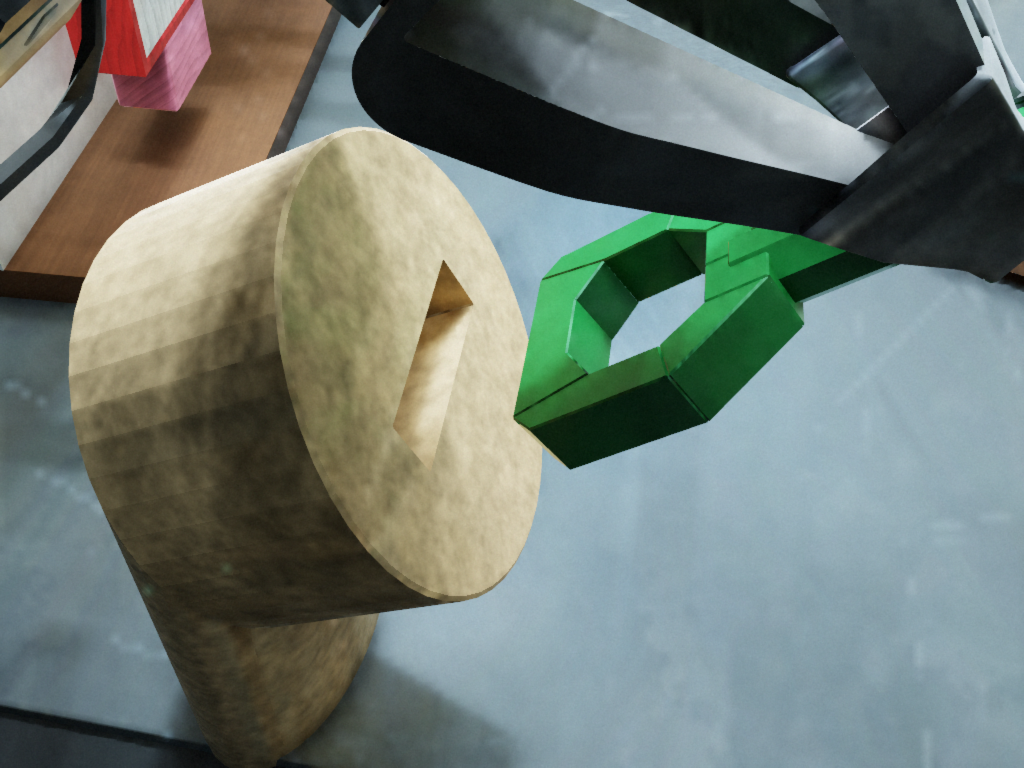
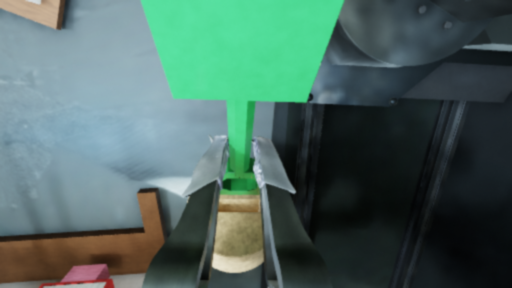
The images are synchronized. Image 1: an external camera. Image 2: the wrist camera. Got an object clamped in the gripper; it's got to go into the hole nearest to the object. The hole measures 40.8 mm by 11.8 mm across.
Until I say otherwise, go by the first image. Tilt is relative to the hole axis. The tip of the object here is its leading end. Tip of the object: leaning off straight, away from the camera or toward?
Away
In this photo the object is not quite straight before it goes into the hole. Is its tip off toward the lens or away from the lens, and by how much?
Away from the lens, 7°
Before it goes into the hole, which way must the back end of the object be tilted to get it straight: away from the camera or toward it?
The back end must be tilted 7° away from the camera.
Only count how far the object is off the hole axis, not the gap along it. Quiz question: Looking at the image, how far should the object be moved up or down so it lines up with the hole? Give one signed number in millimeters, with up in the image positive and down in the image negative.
+5.5 mm
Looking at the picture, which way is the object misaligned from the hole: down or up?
Down
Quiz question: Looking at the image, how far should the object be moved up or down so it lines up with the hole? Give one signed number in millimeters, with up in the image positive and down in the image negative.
+5.5 mm
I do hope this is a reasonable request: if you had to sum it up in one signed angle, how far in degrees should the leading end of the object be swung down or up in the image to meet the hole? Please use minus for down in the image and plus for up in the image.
+8°
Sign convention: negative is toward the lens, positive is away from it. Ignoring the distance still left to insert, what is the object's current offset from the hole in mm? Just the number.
1.4
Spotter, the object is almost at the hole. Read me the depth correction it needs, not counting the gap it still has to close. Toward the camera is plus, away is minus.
+1.4 mm
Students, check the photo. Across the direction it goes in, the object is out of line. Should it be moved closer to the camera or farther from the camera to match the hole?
Closer
